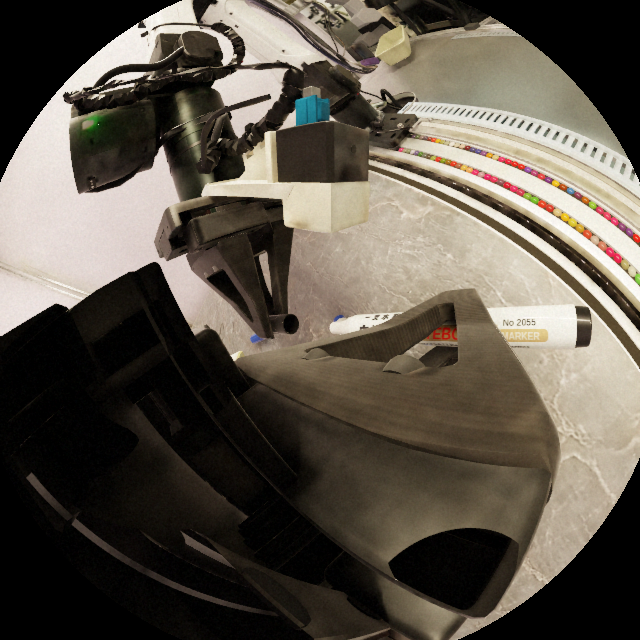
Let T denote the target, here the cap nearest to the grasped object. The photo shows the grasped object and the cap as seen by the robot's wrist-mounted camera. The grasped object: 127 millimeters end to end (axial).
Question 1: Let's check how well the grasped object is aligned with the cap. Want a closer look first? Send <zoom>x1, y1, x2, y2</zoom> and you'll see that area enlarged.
<zoom>250, 270, 390, 410</zoom>
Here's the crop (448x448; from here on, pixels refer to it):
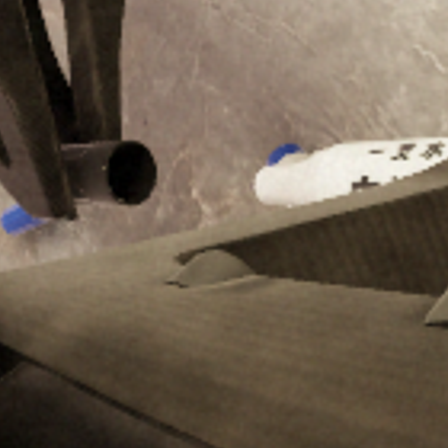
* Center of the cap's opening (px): [131, 173]
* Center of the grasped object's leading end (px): [251, 185]
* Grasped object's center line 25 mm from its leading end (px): [350, 185]
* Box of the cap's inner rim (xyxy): [108, 144, 154, 202]
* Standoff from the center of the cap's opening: 32 mm
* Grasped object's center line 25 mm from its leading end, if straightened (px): [363, 184]
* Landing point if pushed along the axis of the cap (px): [142, 185]
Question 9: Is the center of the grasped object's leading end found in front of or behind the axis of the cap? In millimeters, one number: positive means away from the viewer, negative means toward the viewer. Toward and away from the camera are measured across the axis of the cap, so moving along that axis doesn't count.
3
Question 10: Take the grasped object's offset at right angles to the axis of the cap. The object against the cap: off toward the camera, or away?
away
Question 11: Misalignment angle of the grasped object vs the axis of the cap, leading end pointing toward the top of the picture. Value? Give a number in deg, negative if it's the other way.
0.3
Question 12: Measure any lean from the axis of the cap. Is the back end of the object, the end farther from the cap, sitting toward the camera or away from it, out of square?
Toward the camera
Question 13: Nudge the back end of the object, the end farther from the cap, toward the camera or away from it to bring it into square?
Away from it
